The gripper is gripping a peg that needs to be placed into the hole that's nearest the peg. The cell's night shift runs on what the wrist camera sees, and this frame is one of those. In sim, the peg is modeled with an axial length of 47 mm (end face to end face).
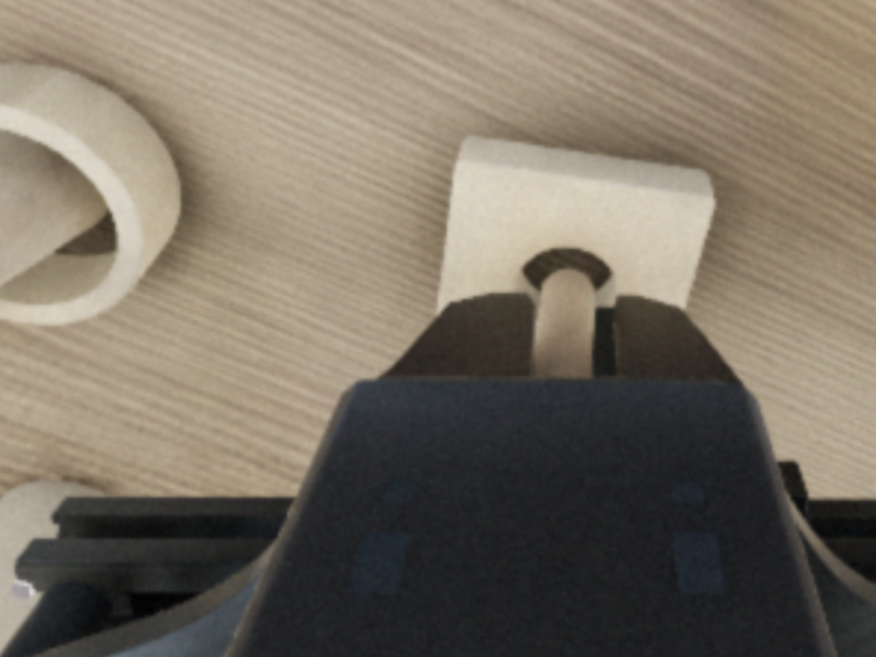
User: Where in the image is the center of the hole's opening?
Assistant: [566, 291]

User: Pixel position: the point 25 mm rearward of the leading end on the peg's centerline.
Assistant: [564, 368]

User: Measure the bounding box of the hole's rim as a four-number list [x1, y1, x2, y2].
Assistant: [515, 249, 616, 331]

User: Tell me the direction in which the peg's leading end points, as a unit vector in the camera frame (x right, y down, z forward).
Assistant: [-0.05, -0.38, 0.93]

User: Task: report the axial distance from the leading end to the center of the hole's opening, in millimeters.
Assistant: 2.0 mm

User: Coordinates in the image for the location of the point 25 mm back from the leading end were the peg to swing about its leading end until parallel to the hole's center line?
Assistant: [562, 387]

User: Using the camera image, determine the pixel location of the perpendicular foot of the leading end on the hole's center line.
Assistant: [565, 298]

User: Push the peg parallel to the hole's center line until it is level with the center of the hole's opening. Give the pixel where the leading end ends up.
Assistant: [568, 284]

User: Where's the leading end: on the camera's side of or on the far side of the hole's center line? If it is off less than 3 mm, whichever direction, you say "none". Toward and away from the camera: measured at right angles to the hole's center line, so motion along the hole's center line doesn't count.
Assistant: none

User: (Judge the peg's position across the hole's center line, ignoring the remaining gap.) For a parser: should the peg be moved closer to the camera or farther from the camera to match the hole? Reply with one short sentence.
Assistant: It should be moved farther from the camera.

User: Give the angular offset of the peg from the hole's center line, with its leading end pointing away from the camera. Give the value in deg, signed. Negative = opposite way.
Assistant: 8.0

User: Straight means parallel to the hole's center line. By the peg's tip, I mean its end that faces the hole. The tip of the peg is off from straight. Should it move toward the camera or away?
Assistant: toward

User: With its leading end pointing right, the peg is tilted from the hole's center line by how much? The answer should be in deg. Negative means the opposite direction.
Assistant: -0.4

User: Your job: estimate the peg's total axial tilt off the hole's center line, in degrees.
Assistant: 8.0 deg
